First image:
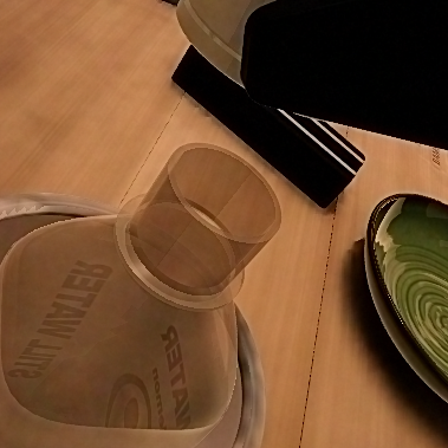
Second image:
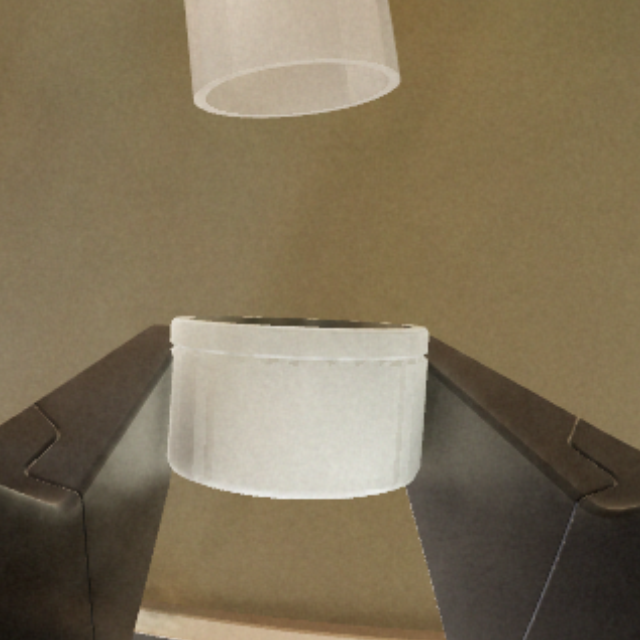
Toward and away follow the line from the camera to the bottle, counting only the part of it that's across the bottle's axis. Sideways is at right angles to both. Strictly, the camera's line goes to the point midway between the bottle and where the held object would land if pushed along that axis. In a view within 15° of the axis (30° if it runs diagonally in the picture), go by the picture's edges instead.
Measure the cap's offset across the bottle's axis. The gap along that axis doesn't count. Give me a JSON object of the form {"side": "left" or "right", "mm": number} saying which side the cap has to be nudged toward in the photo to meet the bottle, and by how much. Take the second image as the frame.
{"side": "right", "mm": 2}
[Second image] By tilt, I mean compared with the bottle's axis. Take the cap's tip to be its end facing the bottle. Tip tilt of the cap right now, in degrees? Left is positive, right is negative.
-7.3°
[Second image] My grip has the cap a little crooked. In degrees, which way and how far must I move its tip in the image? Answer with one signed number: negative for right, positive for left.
7.3°
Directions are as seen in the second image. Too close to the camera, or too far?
Too far.
